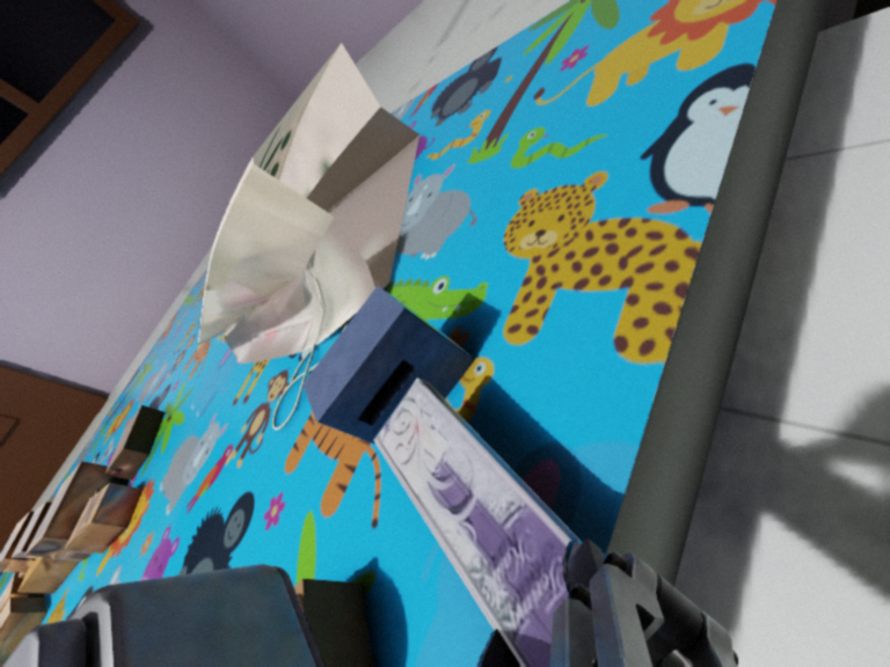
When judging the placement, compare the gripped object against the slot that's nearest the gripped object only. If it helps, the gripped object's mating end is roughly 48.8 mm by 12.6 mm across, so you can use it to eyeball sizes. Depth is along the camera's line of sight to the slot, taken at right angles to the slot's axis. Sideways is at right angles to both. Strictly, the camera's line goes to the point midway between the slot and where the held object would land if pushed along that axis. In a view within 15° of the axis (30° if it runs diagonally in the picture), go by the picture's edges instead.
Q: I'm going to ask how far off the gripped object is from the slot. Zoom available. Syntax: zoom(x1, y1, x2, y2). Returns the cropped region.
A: zoom(240, 237, 670, 667)
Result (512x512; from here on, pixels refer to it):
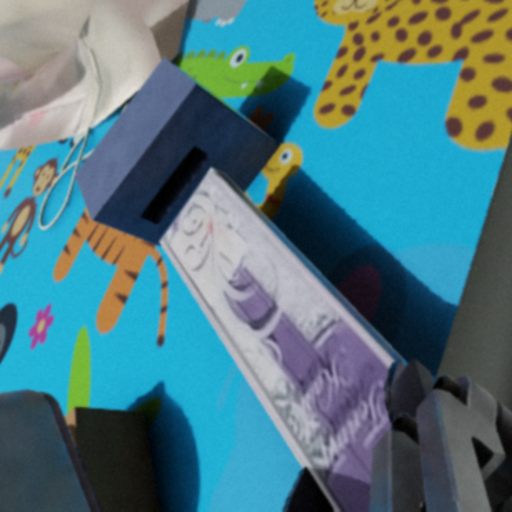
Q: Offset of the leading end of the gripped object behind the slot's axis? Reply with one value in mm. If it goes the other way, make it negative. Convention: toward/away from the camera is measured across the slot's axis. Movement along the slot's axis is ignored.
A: 0
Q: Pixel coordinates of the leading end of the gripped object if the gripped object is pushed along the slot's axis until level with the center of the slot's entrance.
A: [176, 185]
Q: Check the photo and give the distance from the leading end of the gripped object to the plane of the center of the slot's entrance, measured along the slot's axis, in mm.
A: 23
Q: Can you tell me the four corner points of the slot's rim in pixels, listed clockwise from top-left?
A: [193, 145], [211, 156], [158, 224], [139, 216]
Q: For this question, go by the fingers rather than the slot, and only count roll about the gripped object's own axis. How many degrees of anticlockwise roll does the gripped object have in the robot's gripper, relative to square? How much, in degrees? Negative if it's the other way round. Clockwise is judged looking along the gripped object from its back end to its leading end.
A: 1
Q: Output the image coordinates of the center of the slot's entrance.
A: [175, 185]
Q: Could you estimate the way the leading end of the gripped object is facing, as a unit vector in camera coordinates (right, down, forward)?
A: [-0.55, -0.44, 0.71]
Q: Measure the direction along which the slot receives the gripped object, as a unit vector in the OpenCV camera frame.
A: [-0.48, -0.39, 0.79]
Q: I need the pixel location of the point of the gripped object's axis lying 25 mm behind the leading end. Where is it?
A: [215, 236]
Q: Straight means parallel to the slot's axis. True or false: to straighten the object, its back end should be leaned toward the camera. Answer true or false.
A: true
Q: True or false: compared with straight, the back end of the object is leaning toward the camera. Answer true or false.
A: false
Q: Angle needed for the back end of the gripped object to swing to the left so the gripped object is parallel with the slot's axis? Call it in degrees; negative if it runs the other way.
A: 2
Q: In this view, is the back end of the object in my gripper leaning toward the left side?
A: No
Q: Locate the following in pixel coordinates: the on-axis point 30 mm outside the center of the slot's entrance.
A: [196, 215]
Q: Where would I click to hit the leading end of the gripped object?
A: [191, 206]
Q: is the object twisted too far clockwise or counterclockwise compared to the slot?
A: counterclockwise
